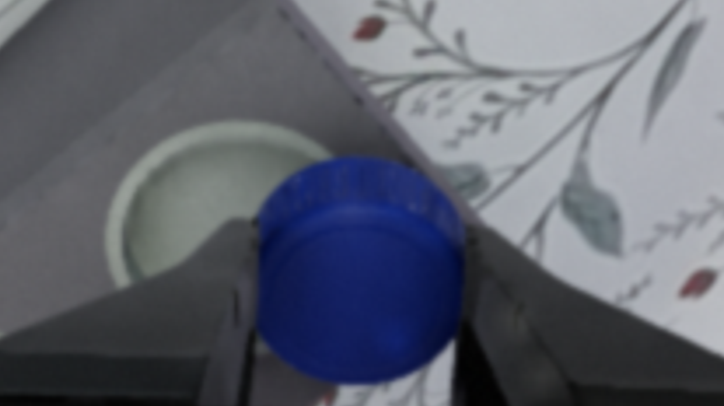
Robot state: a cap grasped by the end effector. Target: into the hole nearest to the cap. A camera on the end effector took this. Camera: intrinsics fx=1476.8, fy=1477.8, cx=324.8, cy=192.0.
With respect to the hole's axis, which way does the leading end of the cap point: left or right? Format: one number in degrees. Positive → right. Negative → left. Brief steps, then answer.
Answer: Leading end at (357, 251)
10 mm back along its center line: (357, 291)
If it were straight, that would be at (363, 286)
The difference has a component of 6.8 px left
At about 7.53 px/mm, that's 6.8 / 7.53 = 0.9 mm
Its rear end leans asin(0.9 / 10) = 5° that way, so its leading end points right
Answer: 5
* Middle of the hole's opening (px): (239, 243)
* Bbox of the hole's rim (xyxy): [121, 135, 355, 343]
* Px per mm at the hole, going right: 6.8
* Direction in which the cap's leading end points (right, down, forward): [0.02, -0.50, 0.87]
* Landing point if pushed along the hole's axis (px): (350, 211)
